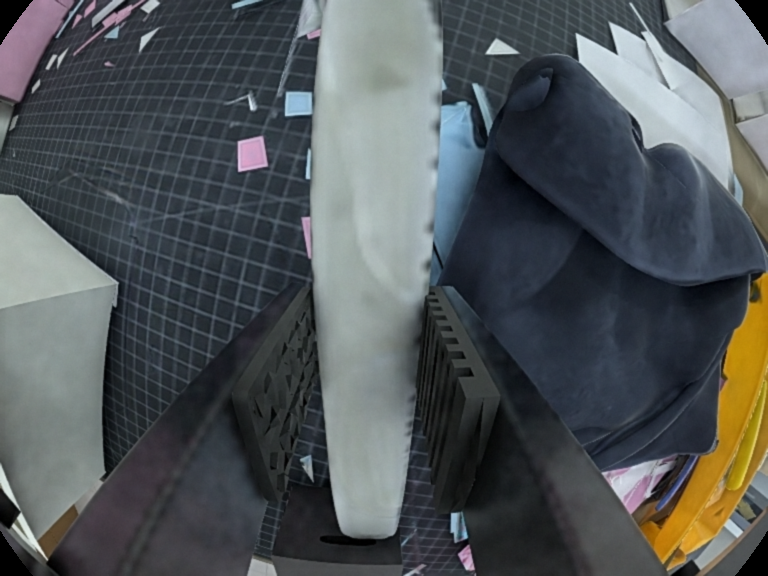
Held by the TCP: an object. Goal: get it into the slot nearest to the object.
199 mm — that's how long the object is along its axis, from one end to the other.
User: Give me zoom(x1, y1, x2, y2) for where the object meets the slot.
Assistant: zoom(270, 370, 460, 560)
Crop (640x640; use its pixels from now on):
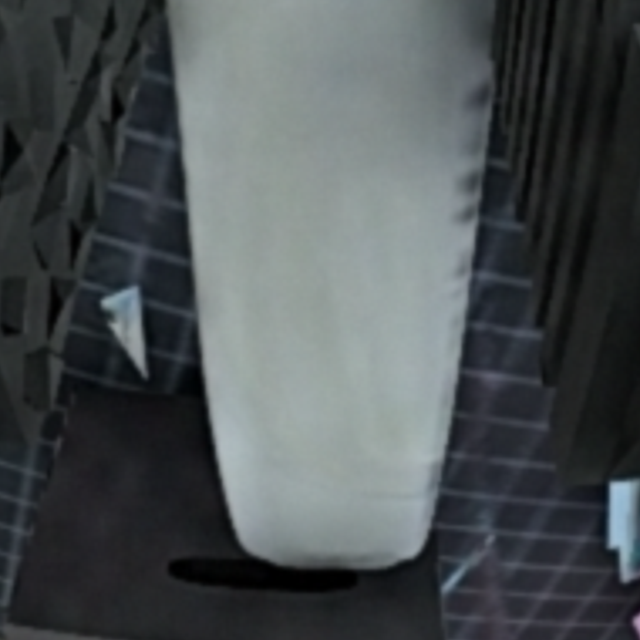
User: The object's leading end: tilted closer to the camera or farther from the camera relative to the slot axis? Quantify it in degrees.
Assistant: 15 deg farther
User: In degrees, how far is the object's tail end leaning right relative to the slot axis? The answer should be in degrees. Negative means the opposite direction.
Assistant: -1
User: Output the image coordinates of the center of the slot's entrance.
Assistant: (262, 575)
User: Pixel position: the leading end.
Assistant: (332, 564)
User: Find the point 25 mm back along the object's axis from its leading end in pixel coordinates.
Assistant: (332, 489)
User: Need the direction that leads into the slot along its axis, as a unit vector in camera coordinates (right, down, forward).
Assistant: [-0.05, 0.99, 0.13]
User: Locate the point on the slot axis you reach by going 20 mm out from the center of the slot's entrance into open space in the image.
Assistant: (259, 487)
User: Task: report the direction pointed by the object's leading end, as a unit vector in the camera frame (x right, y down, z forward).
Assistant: [-0.04, 0.92, 0.38]
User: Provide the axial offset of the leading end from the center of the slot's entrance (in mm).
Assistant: 3
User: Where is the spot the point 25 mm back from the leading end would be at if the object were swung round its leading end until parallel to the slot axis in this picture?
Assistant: (337, 448)
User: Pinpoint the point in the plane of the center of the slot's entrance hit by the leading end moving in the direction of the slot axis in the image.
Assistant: (331, 578)
